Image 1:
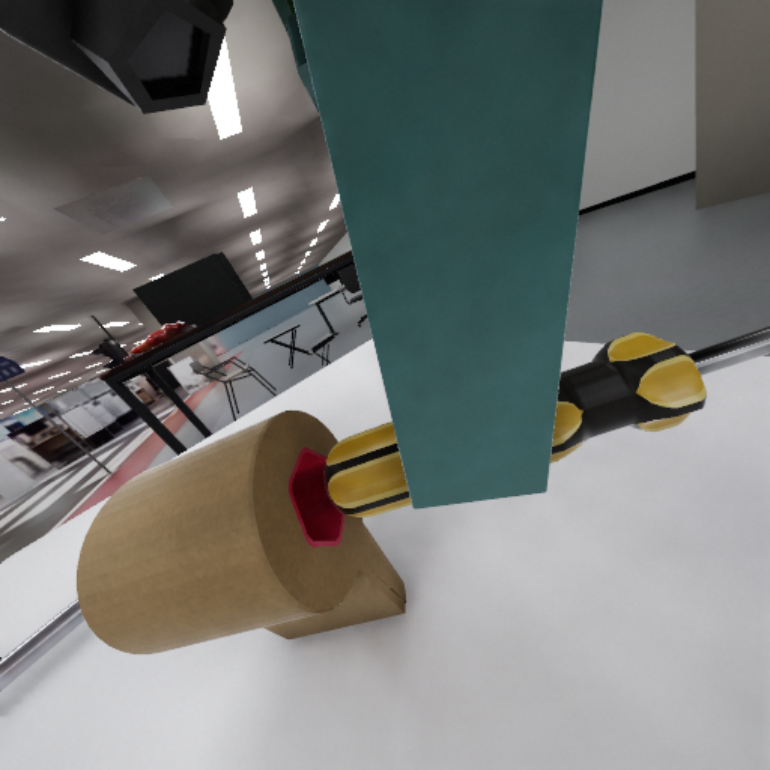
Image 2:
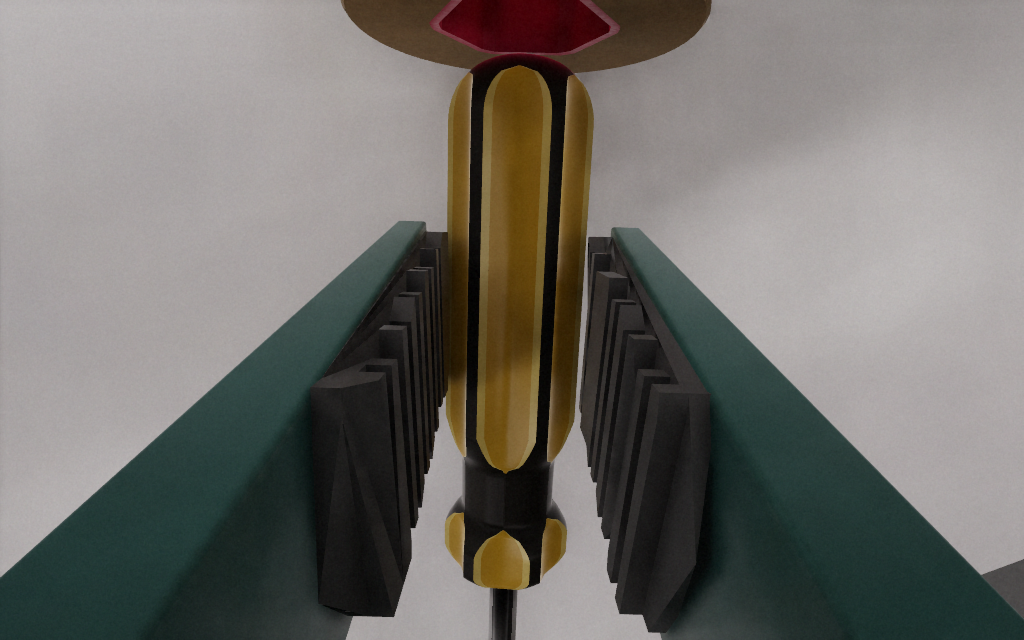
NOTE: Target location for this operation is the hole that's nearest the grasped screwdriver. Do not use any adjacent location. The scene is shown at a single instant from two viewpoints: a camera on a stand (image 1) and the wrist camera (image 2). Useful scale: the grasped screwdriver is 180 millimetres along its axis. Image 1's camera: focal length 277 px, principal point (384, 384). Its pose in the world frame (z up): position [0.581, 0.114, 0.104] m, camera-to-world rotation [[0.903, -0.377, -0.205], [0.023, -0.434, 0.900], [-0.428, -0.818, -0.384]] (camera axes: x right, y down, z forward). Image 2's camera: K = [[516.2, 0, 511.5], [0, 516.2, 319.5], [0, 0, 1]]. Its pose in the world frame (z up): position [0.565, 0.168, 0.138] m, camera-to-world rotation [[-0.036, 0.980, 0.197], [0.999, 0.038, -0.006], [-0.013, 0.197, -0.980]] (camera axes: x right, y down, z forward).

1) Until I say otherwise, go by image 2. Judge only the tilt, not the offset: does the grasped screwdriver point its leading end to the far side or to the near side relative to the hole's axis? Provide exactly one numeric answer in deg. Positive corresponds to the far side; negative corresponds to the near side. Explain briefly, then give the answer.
If it were straight, the grasped screwdriver would be seen about 74° from end-on
It's seen about 76° from end-on
Its back end leans 76 - 74 = 2° to the far side, so its leading end points to the near side
Answer: -2
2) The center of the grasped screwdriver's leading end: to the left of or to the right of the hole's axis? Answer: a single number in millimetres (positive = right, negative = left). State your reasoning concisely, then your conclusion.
Leading end at (523, 57), hole at (524, 27)
Gap along the axis ≈ 4.5 mm
Pushed straight in, it lands at (524, 22)
Its miss has a component of 0.0 px right
Scale that way ≈ 7.15 px/mm
Offset = 0.0 / 7.15 = 0.0 mm
Answer: 0.0
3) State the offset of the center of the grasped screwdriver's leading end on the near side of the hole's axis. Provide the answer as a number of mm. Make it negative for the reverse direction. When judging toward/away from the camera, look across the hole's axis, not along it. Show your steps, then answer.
Image 2: leading end at (523, 57), hole at (524, 27)
Image 1: leading end at (331, 485), hole at (321, 495)
Let g be the gap along the axis, d the offset away from image 2's camera, and s the offset to the right in image 2
s ≈ 0.0 mm
In image 2 it looks 3.6 mm out along the axis: 0.95 g + 0.31 d = 3.6
In image 1 it looks -1.6 mm across the axis (down is positive): 0.77 d - 0.64 s = -1.6
Solving: g = 4.5 mm, d = -2.1 mm
Answer: 2.1
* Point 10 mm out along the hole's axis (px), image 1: (353, 484)
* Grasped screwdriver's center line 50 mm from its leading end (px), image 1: (522, 421)
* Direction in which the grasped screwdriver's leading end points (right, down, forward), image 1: [-0.91, 0.36, 0.20]
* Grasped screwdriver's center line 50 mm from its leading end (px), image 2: (510, 395)
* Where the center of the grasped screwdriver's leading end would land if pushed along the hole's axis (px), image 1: (317, 490)
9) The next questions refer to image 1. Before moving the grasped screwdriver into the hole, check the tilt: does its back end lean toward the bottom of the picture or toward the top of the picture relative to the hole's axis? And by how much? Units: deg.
Down, 1°
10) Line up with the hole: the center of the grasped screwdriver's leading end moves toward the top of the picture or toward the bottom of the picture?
Down
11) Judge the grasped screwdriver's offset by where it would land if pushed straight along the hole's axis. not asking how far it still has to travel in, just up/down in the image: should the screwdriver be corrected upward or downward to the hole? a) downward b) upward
a
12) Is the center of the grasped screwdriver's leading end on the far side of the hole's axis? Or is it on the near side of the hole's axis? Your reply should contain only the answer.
Near side
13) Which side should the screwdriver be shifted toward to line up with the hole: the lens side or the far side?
the far side
